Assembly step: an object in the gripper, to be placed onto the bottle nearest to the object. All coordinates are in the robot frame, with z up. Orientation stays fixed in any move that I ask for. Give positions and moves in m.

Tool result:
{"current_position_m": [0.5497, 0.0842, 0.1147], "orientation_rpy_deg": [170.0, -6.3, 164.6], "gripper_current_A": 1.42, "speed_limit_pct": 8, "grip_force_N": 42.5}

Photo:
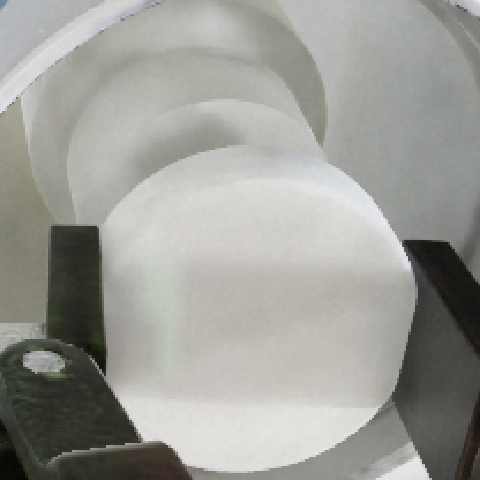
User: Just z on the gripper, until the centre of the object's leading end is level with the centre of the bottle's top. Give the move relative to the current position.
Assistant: [0.0000, 0.0000, -0.0175]

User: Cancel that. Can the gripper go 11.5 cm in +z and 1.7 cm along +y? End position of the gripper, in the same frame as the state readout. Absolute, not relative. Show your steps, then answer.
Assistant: Now at [0.5497, 0.0842, 0.1147]
Move by [0.0000, 0.0170, 0.1150]
x: 0.5497 + 0.0000 = 0.5497
y: 0.0842 + 0.0170 = 0.1012
z: 0.1147 + 0.1150 = 0.2297
Answer: [0.5497, 0.1012, 0.2297]

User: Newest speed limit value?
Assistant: 8%
